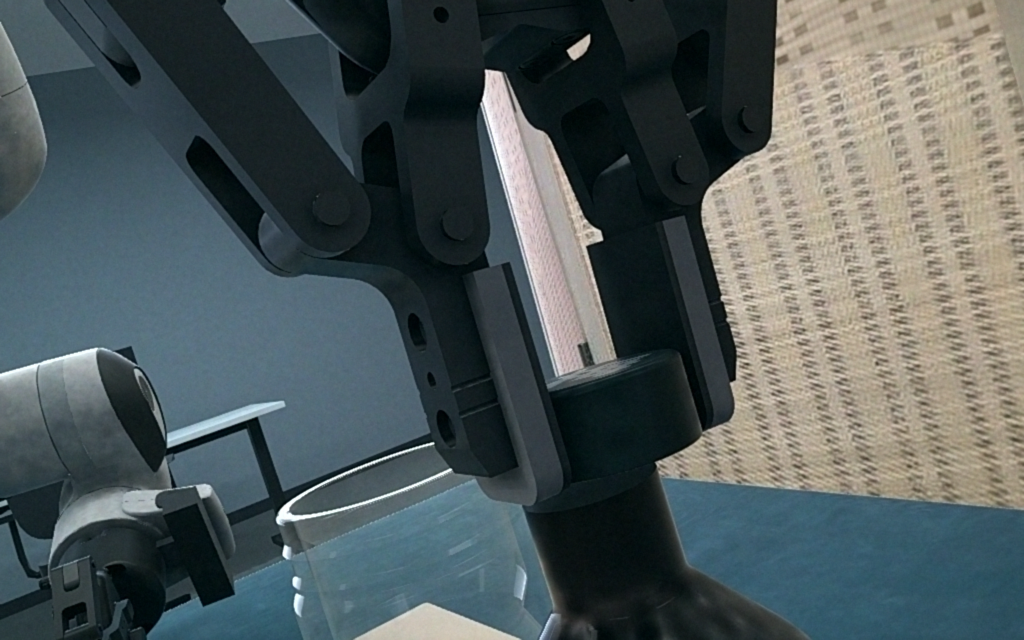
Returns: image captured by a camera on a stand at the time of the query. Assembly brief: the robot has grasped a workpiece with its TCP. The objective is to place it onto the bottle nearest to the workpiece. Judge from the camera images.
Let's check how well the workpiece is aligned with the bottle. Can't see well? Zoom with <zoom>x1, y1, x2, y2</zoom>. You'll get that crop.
<zoom>410, 260, 730, 580</zoom>
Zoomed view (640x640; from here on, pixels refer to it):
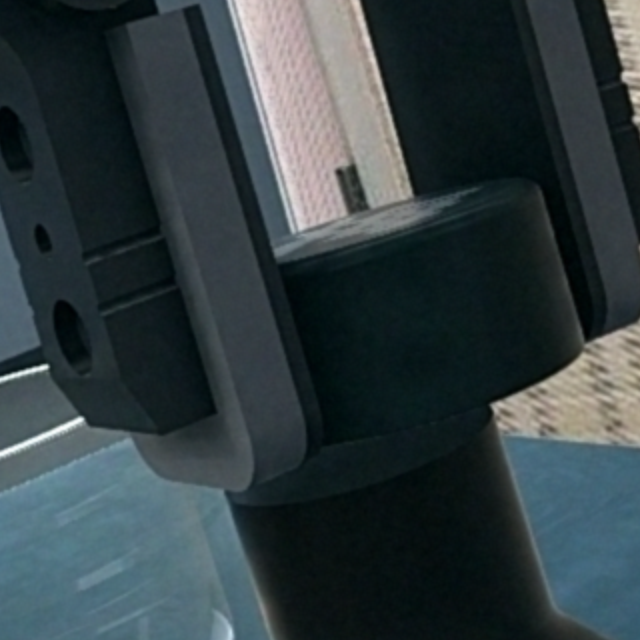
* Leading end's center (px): (416, 391)
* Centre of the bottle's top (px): (357, 449)
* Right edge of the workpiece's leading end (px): (584, 342)
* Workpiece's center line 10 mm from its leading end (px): (382, 279)
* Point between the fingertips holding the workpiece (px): (379, 322)
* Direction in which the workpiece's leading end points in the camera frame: [0.29, 0.96, 0.01]
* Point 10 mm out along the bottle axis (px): (322, 338)
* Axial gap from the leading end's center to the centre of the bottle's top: 3.1 mm
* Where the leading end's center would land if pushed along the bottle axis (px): (426, 425)
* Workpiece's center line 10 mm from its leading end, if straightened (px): (381, 280)
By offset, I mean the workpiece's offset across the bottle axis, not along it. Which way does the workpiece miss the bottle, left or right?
right
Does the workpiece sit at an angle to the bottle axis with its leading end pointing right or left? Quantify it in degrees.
1° left
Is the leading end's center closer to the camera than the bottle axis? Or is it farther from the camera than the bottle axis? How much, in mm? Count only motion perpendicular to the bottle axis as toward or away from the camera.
1.0 mm farther
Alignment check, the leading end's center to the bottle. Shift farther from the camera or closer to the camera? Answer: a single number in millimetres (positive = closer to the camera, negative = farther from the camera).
1.0
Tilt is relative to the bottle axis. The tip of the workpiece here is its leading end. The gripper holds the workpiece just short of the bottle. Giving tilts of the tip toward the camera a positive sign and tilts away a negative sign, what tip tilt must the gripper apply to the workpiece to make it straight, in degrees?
-2°
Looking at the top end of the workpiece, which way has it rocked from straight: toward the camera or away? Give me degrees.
Away from the camera, 2°
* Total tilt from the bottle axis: 2°
